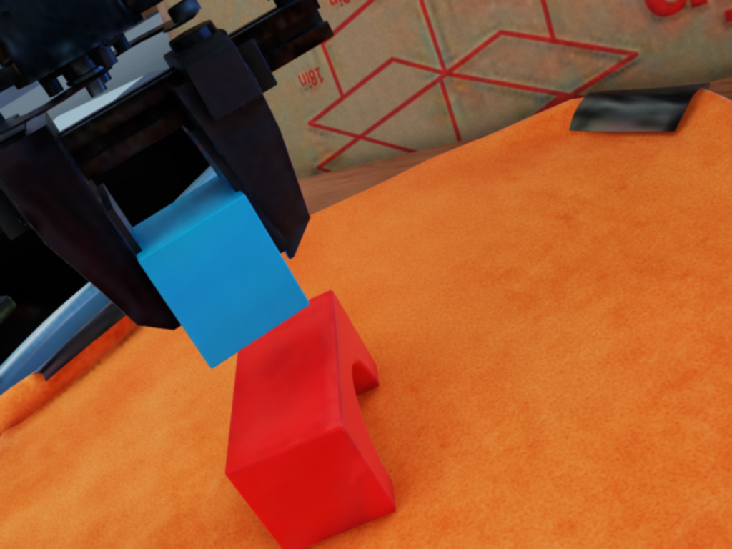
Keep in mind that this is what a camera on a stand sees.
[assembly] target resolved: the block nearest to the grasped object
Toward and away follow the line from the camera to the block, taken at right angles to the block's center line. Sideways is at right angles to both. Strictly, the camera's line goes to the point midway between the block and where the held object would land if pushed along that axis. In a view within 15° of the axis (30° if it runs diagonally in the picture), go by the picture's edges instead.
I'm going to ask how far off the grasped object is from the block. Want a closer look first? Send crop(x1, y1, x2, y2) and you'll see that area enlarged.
crop(90, 159, 480, 549)
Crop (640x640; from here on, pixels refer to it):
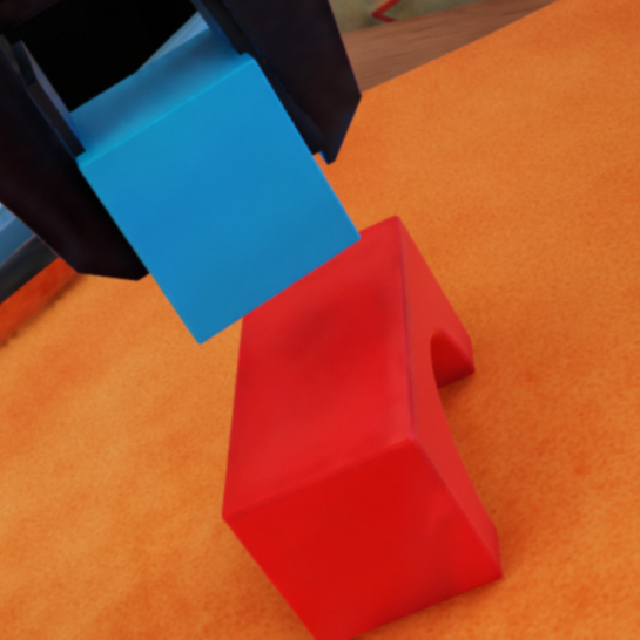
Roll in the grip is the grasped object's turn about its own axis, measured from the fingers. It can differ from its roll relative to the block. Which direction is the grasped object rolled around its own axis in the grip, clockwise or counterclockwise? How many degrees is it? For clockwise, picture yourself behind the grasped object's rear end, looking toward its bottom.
0°
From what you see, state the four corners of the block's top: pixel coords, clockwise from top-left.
[244, 280], [398, 211], [413, 435], [217, 517]
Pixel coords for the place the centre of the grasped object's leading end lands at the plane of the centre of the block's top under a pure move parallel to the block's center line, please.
[317, 347]
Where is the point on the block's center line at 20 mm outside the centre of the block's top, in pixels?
[251, 247]
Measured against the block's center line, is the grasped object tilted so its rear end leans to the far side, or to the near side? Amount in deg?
5° to the far side
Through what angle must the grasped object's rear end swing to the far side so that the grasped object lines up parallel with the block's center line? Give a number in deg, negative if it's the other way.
-5
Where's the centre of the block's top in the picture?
[317, 347]
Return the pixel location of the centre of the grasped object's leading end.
[259, 259]
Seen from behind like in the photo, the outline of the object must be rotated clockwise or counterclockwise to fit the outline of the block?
clockwise
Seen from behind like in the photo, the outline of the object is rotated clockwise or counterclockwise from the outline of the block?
counterclockwise
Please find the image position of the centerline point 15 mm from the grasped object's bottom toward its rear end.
[206, 175]
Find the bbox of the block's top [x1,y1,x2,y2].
[217, 211, 413, 517]
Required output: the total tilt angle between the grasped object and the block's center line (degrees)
5
